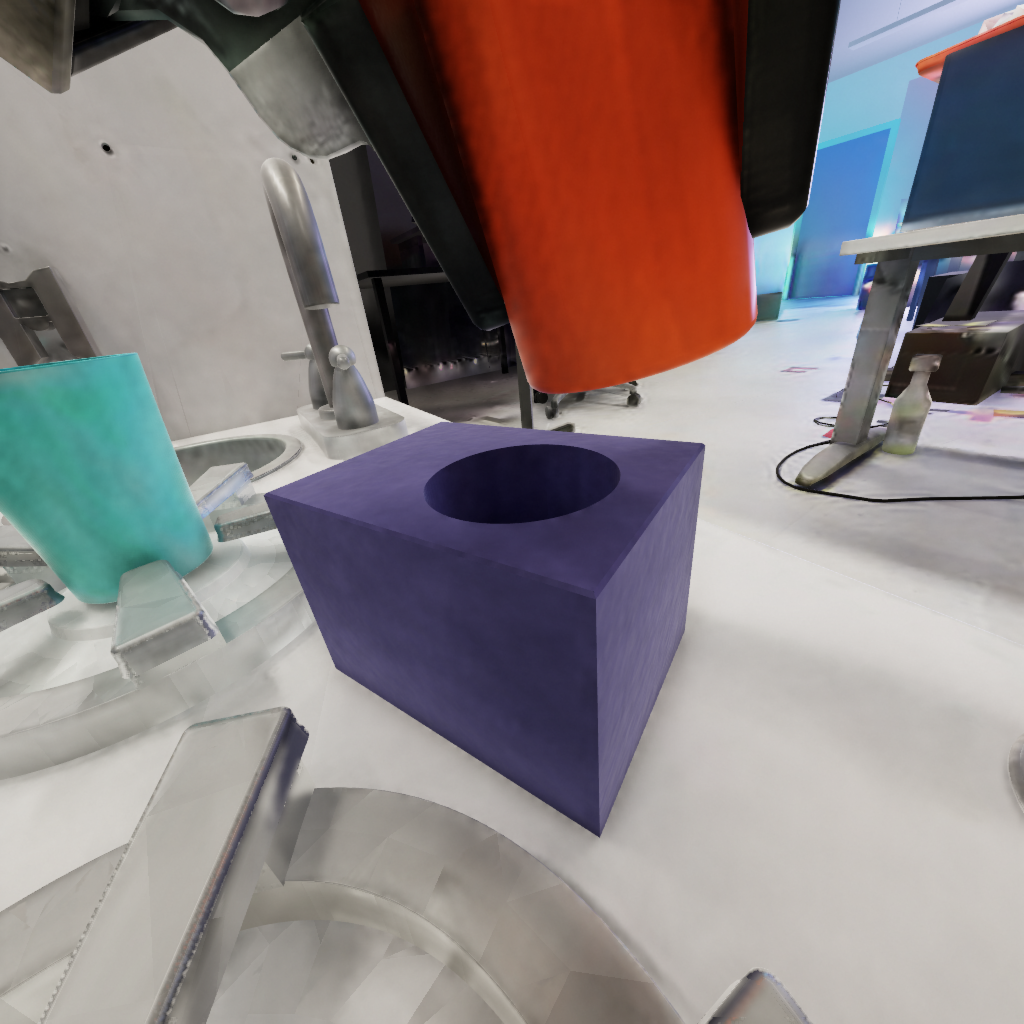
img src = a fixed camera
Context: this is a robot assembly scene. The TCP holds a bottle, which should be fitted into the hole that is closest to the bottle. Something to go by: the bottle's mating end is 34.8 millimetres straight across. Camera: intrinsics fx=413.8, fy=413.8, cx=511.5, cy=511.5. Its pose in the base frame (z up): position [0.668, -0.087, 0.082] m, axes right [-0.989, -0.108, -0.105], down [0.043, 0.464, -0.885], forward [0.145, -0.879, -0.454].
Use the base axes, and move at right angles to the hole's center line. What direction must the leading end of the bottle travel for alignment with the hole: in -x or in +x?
+x
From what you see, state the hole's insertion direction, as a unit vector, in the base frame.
[0.00, 0.00, -1.00]
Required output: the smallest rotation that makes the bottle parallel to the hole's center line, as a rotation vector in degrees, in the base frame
[2, -12, 0]
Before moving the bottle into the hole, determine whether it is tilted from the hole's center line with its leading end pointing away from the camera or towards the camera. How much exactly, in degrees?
away, 2 degrees
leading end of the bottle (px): (633, 356)
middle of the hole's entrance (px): (520, 476)
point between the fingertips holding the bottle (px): (617, 255)
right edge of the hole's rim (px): (620, 470)
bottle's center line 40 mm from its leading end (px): (570, 17)
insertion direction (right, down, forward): [0.11, 0.88, 0.45]
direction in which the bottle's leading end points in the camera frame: [0.31, 0.84, 0.44]
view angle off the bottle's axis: 79 degrees
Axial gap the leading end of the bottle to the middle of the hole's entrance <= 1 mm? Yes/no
no
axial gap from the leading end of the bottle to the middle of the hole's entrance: 20 mm
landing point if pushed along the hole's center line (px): (630, 472)
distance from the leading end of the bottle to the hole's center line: 21 mm
